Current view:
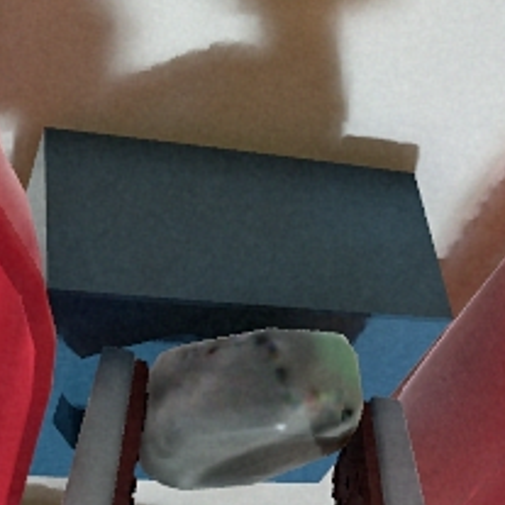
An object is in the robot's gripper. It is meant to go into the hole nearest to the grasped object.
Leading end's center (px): (237, 366)
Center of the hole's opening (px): (152, 401)
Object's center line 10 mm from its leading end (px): (243, 423)
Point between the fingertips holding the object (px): (243, 419)
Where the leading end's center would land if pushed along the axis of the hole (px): (233, 335)

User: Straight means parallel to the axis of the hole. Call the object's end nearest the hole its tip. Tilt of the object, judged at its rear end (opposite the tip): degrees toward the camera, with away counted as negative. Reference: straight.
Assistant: -12°

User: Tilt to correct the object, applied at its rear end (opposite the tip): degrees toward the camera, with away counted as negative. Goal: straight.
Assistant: 12°

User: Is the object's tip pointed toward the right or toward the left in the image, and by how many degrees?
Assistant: Toward the right, 2°

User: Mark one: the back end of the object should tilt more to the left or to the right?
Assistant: right

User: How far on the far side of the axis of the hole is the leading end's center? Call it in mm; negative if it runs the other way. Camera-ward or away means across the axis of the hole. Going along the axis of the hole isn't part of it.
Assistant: -19.9

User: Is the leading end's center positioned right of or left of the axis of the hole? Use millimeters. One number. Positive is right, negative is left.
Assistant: 15.6

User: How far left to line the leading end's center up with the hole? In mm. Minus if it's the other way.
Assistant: 15.6
